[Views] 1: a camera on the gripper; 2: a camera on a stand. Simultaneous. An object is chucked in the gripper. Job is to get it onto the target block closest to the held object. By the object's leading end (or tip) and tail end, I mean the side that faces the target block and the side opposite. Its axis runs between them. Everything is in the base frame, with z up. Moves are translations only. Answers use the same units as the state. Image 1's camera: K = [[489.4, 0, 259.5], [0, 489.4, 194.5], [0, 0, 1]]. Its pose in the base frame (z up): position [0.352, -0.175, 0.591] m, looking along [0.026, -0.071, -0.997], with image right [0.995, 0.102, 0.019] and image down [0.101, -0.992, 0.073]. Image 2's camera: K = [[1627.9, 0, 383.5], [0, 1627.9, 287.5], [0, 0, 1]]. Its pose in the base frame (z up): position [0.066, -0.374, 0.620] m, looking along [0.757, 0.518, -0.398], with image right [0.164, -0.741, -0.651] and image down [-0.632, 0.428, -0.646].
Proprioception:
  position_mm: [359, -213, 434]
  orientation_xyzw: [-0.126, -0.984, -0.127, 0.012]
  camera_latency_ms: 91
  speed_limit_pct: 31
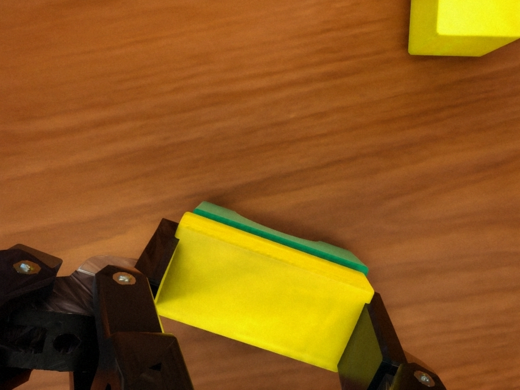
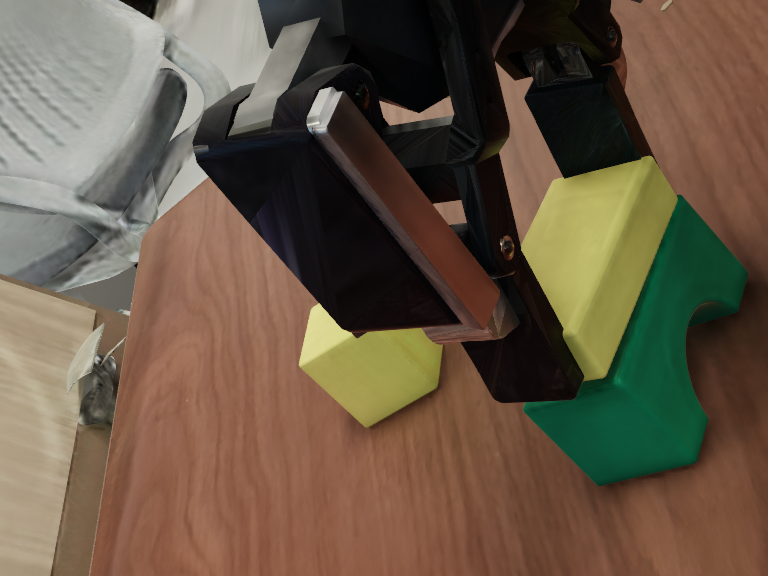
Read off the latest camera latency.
91 ms
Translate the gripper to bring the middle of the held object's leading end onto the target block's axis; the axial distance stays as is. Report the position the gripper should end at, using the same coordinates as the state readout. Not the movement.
[361, -213, 434]
